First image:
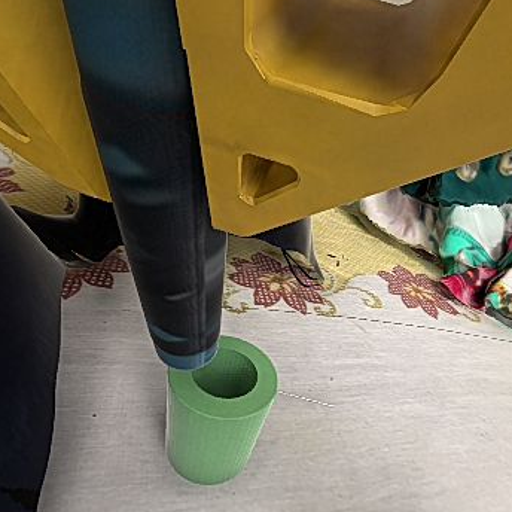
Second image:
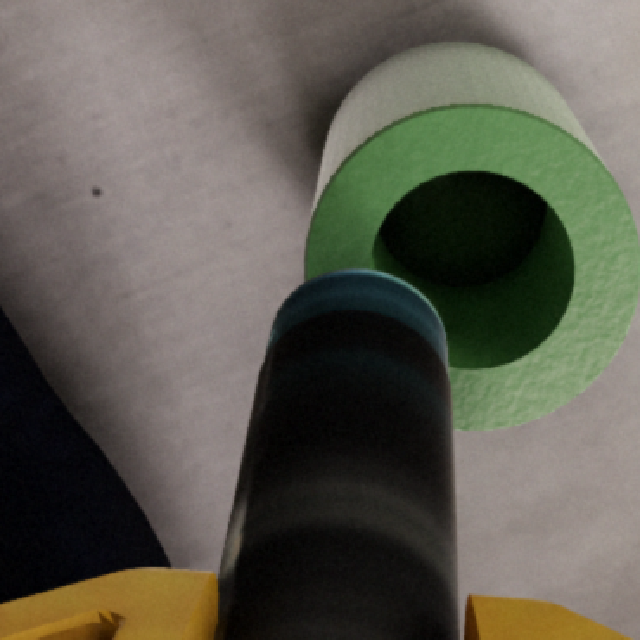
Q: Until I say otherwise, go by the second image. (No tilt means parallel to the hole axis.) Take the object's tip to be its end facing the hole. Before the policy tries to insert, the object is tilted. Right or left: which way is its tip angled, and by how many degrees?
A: Right, 2 degrees
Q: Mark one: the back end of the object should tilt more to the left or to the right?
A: right
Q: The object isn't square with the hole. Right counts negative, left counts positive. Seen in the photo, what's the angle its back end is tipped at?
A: 2°
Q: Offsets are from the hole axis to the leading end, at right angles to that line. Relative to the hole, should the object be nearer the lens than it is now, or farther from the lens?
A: Nearer
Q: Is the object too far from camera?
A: Yes
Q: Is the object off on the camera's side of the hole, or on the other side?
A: the other side
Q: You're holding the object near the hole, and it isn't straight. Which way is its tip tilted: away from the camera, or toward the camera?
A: toward
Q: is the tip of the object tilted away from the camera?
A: no
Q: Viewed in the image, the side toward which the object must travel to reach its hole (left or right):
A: Right
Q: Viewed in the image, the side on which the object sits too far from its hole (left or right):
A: Left
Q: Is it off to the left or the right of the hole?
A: left
